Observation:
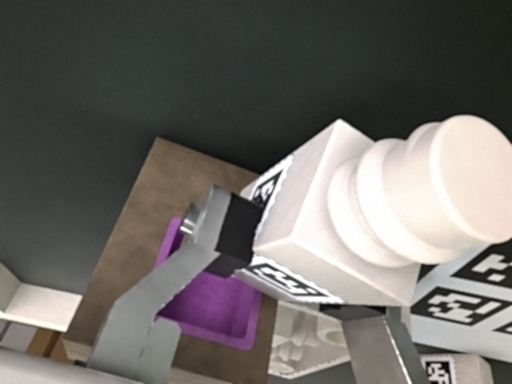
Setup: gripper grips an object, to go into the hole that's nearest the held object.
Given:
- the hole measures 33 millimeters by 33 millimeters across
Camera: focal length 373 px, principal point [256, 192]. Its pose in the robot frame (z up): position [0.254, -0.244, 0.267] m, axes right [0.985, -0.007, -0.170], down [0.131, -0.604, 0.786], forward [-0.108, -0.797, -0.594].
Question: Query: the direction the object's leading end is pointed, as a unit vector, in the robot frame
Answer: [-0.43, -0.86, -0.28]
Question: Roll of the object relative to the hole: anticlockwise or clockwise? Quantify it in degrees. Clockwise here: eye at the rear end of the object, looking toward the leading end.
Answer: 7.9° clockwise
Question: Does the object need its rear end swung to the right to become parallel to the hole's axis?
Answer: No
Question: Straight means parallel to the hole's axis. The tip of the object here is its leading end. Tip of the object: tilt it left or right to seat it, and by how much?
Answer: Right by 2.9°
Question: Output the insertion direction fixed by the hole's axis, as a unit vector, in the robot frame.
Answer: [-0.35, -0.94, 0.00]
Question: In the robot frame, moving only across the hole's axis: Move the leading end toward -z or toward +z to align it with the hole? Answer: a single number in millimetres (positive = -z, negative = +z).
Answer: -15
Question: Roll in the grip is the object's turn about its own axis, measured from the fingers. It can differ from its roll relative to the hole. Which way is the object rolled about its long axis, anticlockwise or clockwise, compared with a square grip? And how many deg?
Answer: 7.0° clockwise
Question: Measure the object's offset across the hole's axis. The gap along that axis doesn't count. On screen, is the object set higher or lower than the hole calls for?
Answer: higher
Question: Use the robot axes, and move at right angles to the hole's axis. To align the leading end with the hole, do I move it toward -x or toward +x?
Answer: -x
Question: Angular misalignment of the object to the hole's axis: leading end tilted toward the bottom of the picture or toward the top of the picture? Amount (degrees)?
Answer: 17.0° up
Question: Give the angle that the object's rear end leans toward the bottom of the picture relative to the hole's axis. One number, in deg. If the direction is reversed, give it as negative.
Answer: 17.0
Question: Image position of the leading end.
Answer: [261, 244]
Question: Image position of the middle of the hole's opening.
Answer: [210, 279]
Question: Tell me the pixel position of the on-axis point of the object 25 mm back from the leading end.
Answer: [293, 234]
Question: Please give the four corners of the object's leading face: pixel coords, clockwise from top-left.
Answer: [242, 188], [308, 227], [280, 301], [206, 263]
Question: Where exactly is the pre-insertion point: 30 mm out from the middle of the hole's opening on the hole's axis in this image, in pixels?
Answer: [235, 244]
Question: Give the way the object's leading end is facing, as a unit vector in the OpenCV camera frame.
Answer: [-0.37, 0.24, 0.90]
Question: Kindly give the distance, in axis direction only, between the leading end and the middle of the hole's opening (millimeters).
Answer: 8
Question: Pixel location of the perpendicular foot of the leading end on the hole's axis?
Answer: [216, 270]
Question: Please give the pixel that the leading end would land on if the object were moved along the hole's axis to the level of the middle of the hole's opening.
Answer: [253, 253]
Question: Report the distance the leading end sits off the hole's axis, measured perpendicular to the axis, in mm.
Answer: 20
